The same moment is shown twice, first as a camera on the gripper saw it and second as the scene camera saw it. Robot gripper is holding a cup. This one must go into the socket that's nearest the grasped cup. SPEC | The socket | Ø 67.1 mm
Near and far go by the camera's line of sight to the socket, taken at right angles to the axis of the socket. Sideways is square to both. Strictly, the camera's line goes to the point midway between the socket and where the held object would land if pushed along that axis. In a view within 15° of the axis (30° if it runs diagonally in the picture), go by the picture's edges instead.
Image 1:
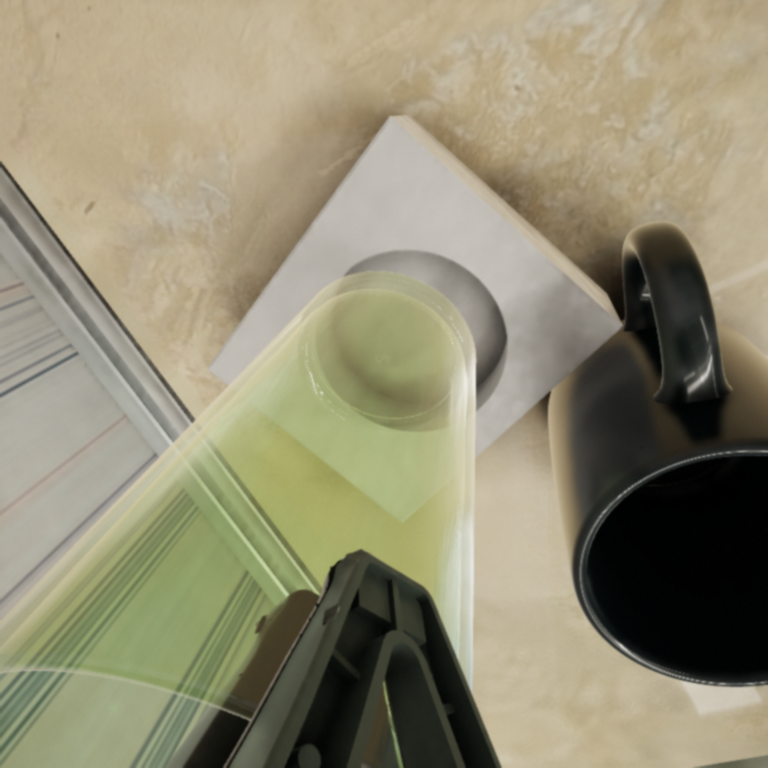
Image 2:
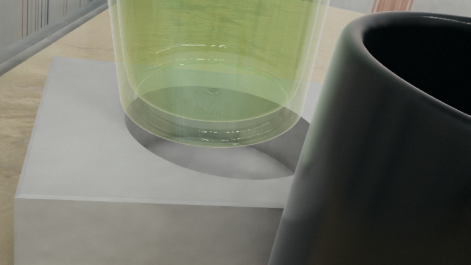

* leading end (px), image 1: (385,354)
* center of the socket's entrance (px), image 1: (408,346)
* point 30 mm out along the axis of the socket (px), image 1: (393,381)
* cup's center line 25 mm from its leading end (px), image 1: (368,395)
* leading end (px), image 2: (212,99)
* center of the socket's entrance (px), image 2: (225,125)
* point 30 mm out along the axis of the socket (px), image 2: (241,41)
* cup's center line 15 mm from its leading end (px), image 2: (214,58)
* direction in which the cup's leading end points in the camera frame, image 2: [-0.07, 0.84, 0.53]
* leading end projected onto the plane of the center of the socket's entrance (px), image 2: (209,118)
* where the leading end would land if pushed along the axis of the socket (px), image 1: (389,347)
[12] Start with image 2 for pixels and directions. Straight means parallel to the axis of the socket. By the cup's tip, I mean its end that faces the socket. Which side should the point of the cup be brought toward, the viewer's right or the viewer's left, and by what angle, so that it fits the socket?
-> The viewer's left, 6°
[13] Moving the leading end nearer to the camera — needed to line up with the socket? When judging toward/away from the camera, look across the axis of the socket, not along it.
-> yes
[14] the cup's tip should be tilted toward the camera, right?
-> yes
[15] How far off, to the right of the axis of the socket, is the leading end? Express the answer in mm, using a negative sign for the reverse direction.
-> -6
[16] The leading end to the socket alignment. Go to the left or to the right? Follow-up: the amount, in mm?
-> 6 mm right
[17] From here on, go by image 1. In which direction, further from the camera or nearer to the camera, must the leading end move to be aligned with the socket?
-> nearer
